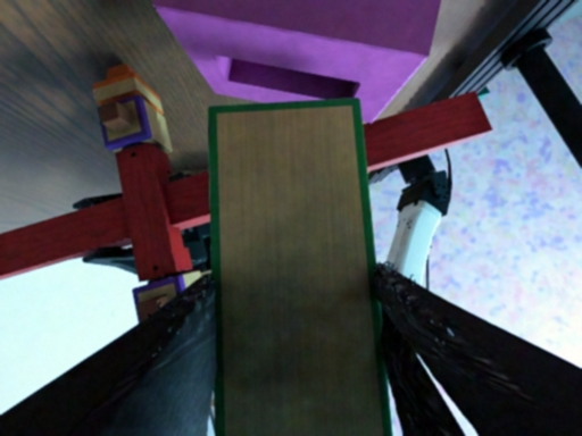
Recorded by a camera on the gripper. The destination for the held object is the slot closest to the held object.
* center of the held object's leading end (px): (284,111)
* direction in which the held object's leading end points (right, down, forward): [-0.06, -0.99, 0.11]
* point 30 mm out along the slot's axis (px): (275,141)
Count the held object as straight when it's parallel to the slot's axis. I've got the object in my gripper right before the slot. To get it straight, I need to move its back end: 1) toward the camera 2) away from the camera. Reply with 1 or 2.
2
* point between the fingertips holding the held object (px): (294,280)
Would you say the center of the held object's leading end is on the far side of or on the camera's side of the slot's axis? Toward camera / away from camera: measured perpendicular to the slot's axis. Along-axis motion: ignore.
camera's side
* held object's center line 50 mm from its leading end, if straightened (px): (262,221)
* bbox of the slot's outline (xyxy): [211, 54, 361, 104]
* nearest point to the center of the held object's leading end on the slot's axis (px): (279,120)
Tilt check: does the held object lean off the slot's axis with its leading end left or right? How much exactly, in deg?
left, 13.6 degrees
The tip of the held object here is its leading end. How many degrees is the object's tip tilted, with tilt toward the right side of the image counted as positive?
-13.6°
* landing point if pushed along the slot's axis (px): (293,66)
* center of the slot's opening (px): (287,81)
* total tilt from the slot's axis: 17.2 degrees
